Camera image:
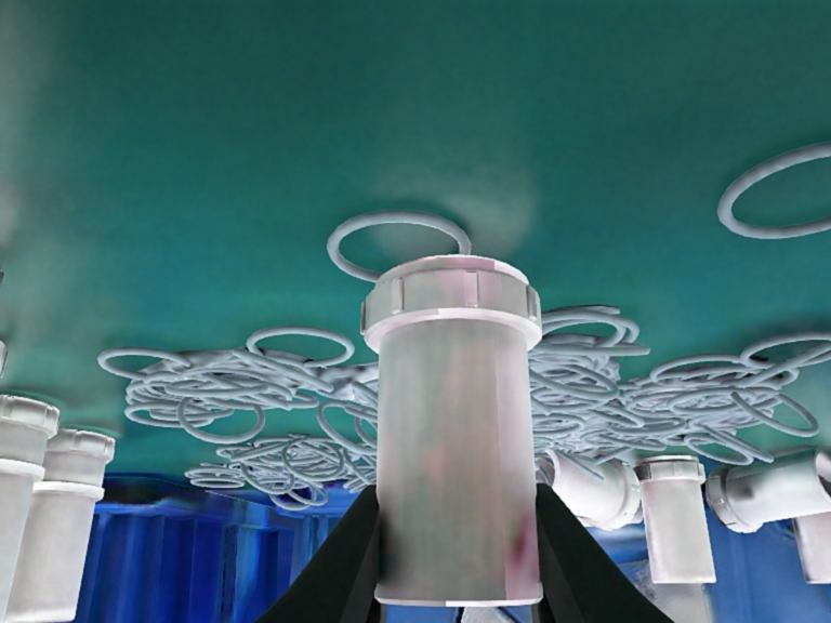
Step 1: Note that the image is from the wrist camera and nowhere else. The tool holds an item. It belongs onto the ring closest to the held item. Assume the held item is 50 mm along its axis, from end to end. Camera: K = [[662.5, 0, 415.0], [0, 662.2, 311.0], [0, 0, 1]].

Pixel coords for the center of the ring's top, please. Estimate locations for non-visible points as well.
(398, 254)
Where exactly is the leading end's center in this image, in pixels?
(451, 285)
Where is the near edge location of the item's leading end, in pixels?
(454, 252)
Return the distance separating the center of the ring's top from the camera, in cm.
11.2 cm
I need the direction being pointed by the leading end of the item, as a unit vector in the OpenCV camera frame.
[0.00, -0.94, 0.35]
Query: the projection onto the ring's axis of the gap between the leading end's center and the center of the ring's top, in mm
3.3 mm
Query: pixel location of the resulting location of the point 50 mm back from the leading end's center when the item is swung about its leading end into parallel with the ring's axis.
(459, 599)
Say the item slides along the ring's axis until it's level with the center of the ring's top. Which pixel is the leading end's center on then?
(450, 269)
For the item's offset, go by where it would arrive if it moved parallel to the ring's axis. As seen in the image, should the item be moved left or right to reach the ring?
Left
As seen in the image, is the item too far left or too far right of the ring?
Too far right
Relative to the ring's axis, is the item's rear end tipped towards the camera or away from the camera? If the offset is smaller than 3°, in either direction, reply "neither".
neither
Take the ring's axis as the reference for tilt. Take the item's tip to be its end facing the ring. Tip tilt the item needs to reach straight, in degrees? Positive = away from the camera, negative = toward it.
+2°
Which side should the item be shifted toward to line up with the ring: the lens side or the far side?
the lens side
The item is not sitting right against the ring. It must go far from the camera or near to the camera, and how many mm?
Near to the camera, by 5.5 mm.
